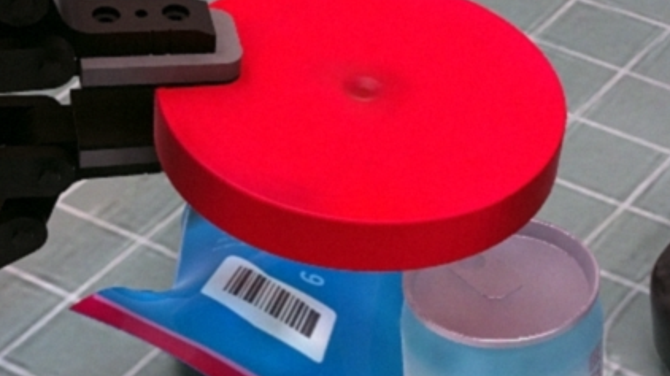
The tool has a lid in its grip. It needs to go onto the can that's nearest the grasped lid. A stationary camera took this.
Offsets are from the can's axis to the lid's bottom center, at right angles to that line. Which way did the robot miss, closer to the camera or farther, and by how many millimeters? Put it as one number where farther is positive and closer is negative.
+5.4 mm
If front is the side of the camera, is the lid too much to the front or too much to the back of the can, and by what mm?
Too much to the back, 5.4 mm.
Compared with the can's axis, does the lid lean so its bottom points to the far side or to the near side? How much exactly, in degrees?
3 deg to the far side
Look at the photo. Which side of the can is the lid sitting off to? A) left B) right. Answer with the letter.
A
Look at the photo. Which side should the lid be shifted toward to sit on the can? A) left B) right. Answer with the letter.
B
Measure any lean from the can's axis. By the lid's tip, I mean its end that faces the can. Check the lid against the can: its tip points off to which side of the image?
Left
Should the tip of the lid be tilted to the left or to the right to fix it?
The tip should be tilted to the right.
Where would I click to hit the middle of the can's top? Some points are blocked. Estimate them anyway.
x=501, y=275
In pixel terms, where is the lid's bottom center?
x=357, y=137
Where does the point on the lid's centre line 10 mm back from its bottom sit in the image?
x=361, y=104
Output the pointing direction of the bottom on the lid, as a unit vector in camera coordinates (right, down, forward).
[-0.11, 0.78, 0.62]
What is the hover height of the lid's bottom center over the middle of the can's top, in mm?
40.9
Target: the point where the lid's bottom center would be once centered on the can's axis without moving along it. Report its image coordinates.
x=497, y=143
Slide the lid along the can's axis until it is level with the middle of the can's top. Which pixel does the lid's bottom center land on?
x=367, y=268
